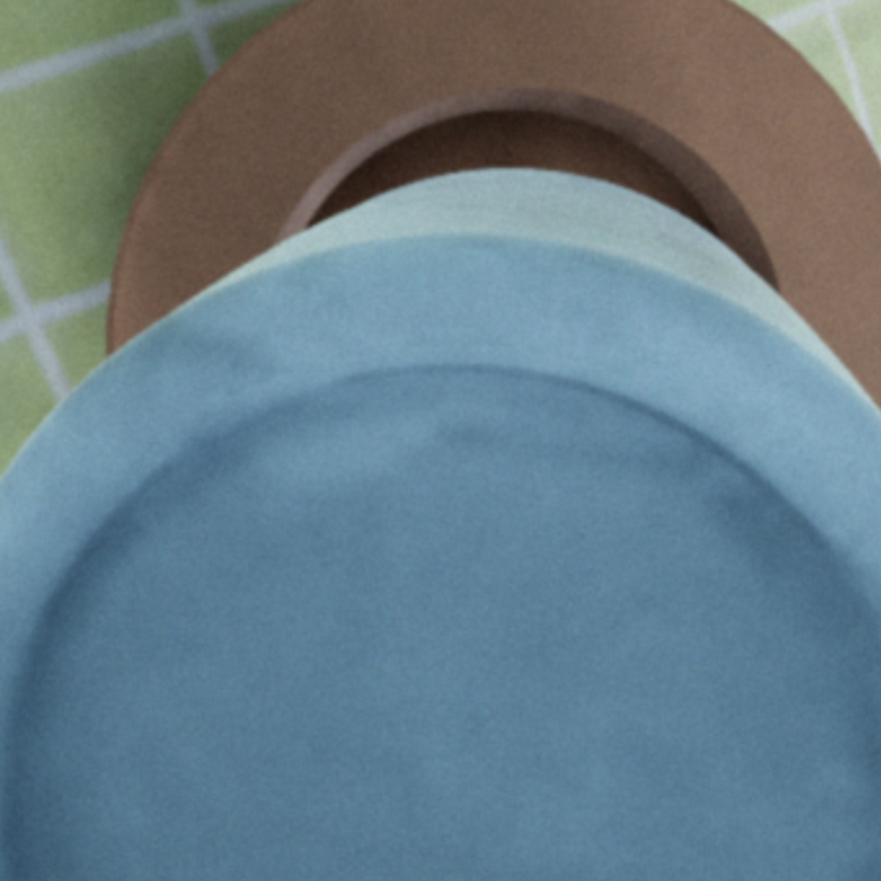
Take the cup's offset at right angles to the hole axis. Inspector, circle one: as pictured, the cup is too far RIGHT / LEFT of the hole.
Left
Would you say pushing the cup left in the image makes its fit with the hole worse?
Yes
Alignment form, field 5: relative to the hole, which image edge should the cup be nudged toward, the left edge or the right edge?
Right edge
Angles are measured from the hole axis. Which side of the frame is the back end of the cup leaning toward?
Left
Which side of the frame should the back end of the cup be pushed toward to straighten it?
Right
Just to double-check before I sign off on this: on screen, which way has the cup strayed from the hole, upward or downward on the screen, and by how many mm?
Downward, 13.3 mm
